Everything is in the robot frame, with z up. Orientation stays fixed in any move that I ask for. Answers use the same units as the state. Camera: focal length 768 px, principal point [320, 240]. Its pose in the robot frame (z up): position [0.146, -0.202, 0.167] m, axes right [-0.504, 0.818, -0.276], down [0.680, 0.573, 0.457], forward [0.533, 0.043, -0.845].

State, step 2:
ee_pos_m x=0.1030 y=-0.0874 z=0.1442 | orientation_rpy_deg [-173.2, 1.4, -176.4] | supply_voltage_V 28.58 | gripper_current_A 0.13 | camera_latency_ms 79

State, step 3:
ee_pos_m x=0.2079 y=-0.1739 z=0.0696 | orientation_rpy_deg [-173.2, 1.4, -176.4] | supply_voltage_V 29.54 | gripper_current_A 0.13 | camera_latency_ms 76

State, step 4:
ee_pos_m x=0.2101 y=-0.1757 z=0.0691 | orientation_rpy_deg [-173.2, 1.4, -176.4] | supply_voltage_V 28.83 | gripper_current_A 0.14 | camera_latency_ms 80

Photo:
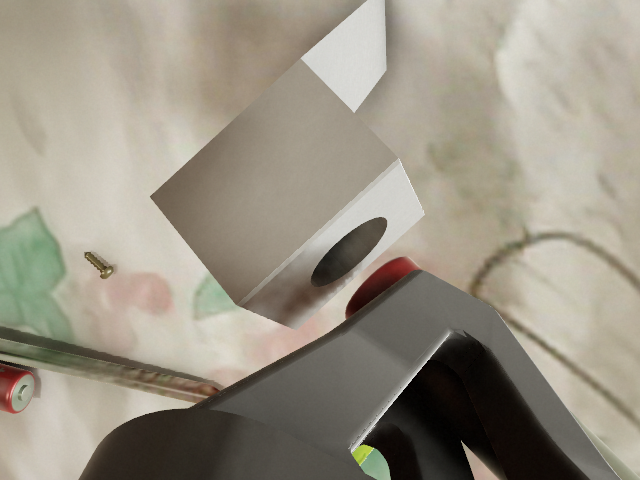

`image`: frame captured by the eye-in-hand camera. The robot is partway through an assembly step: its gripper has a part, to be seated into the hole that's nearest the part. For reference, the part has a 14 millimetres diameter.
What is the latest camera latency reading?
80 ms
